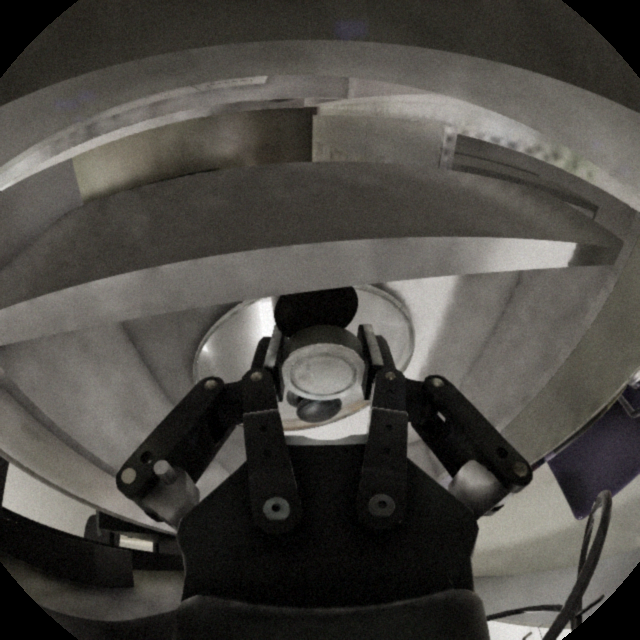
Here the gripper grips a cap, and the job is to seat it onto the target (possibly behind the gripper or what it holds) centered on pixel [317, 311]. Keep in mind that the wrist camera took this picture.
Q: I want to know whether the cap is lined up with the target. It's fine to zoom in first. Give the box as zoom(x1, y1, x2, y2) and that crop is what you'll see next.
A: zoom(230, 210, 450, 430)
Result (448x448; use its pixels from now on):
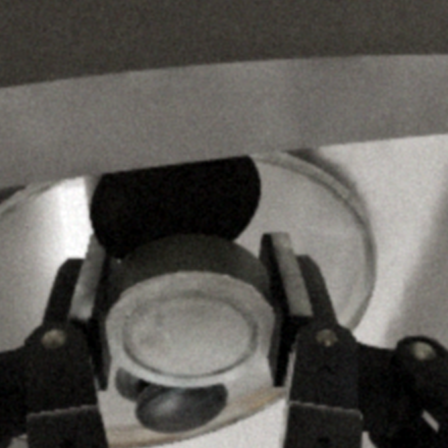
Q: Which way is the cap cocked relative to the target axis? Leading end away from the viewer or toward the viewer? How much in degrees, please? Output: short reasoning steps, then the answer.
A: Leading end at (189, 297)
10 mm back along its center line: (190, 328)
If it were straight, that would be at (199, 329)
The difference has a component of 2.6 px toward the viewer
At about 2.5 px/mm, that's 2.6 / 2.5 = 1.0 mm
Its tail end leans asin(1.0 / 10) = 6° that way, so its leading end points away from the viewer
Answer: away, 6°
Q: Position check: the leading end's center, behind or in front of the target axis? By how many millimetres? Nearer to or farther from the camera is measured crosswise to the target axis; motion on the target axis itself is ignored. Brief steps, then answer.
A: Leading end at (189, 297), target at (177, 207)
Gap along the axis ≈ 8.5 mm
Pushed straight on, it lands at (181, 272)
Its miss has a component of 63.1 px away from the viewer
Scale that way ≈ 2.92 px/mm
Offset = 63.1 / 2.92 = 21.6 mm
Answer: behind, 21.6 mm
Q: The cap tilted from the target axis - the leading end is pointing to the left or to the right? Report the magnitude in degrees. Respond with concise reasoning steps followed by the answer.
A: Leading end at (189, 297)
10 mm back along its center line: (190, 328)
If it were straight, that would be at (199, 329)
The difference has a component of 8.6 px to the left
At about 4.31 px/mm, that's 8.6 / 4.31 = 2.0 mm
Its tail end leans asin(2.0 / 10) = 12° that way, so its leading end points to the right
Answer: right, 12°
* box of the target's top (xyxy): [88, 131, 261, 269]
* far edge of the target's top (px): (196, 263)
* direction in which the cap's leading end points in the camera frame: [-0.02, -0.63, 0.78]
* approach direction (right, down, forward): [-0.24, -0.65, 0.72]
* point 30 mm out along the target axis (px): (214, 306)
